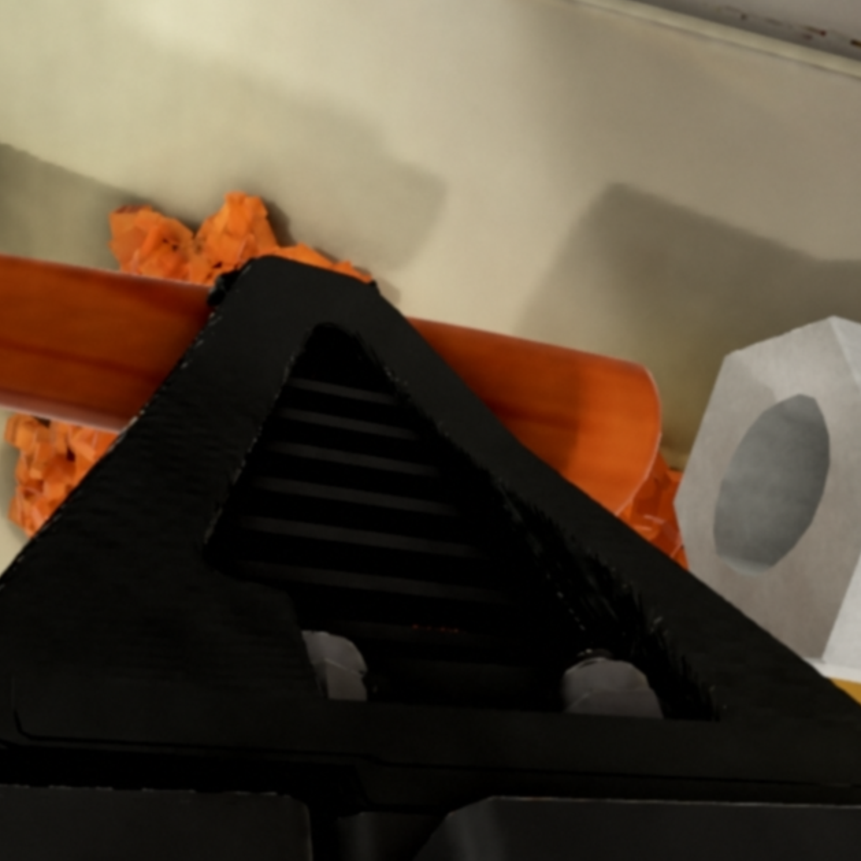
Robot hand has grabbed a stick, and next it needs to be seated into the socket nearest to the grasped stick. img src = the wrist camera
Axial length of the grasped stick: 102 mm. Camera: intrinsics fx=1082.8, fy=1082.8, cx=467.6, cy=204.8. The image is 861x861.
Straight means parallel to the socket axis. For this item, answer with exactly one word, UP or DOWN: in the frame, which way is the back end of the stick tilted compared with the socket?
DOWN
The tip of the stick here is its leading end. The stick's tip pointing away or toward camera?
away
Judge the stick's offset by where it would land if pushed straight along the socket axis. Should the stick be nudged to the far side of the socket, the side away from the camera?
No
